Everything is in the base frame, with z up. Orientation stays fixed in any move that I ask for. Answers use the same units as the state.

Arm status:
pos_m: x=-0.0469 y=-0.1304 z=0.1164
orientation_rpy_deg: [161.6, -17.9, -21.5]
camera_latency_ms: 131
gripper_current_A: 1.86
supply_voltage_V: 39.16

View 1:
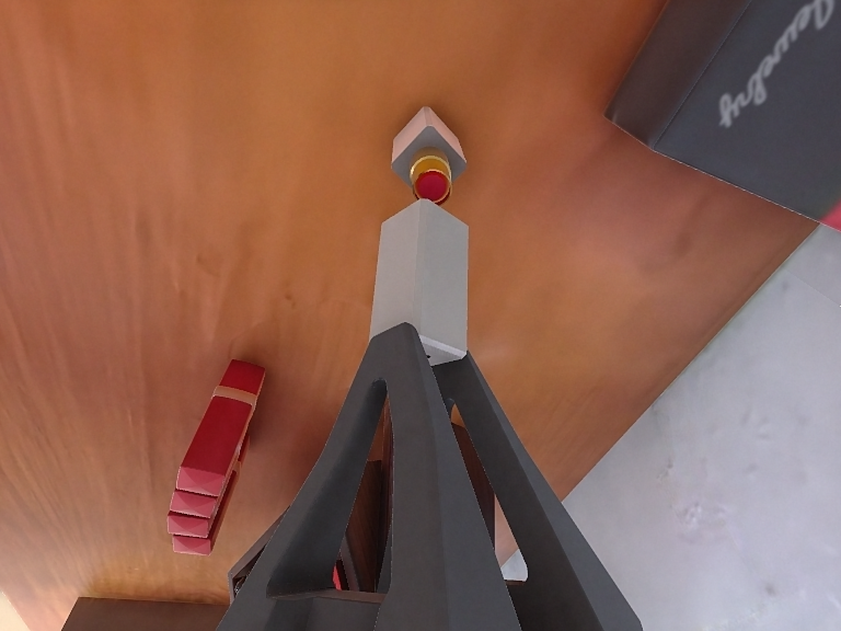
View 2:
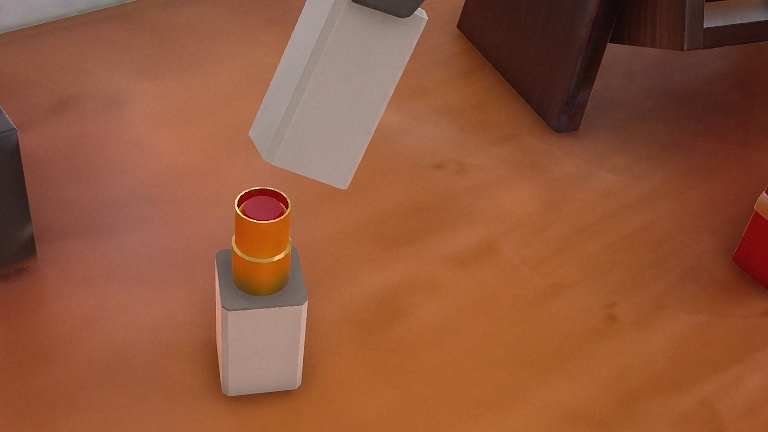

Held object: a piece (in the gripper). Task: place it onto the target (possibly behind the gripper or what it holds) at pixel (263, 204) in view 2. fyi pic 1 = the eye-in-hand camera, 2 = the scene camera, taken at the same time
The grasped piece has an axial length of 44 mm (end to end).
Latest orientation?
[161.6, -17.9, -21.5]

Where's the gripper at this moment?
x=-0.0469 y=-0.1304 z=0.1164
